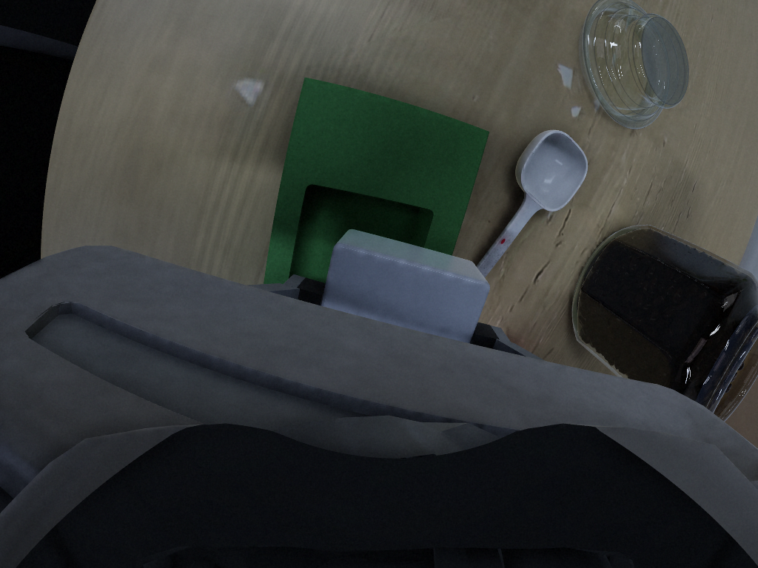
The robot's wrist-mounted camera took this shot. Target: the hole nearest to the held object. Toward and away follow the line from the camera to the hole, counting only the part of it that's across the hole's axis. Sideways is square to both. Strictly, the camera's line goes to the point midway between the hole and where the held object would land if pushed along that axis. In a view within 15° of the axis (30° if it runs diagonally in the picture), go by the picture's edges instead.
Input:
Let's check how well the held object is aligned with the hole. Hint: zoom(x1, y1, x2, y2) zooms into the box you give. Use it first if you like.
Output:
zoom(190, 130, 500, 440)
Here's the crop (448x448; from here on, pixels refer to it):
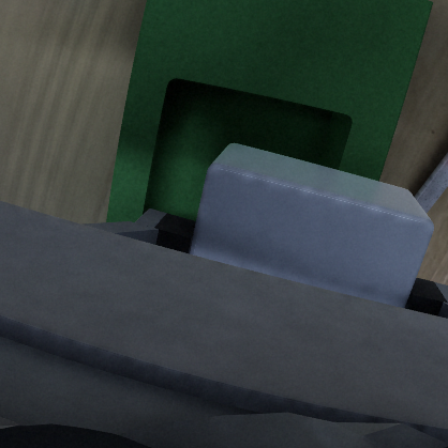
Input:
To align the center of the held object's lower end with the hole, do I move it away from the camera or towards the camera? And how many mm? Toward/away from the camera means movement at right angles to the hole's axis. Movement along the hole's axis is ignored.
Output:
21.5 mm towards
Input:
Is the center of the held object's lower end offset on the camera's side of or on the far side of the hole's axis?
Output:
far side
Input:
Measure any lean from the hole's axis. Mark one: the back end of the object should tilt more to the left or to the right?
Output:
right
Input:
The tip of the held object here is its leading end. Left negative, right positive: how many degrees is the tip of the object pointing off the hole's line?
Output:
12.1°
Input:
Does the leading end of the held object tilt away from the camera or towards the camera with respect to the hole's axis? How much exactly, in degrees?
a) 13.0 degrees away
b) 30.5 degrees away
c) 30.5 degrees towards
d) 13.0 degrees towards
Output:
a
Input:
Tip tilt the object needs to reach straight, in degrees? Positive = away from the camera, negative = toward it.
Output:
-13.0°
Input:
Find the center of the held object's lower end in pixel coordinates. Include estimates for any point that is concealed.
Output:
[296, 253]
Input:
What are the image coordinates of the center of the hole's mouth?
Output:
[243, 187]
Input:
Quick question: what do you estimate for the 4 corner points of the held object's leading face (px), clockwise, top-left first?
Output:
[227, 140], [413, 190], [356, 349], [190, 308]
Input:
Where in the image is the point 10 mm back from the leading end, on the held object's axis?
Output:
[296, 266]
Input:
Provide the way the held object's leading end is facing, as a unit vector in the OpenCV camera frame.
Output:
[0.06, -0.32, 0.95]
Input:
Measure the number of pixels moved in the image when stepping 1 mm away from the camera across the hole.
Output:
3.0
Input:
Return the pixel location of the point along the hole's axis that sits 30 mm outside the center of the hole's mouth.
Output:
[264, 228]
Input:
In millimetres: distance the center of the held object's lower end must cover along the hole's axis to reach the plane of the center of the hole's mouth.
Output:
13.4 mm
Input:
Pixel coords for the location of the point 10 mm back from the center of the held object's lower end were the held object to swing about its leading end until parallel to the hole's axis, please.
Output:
[306, 269]
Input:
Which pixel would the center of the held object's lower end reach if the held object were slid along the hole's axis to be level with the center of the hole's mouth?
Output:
[285, 234]
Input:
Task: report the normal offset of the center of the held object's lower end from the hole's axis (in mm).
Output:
22.0
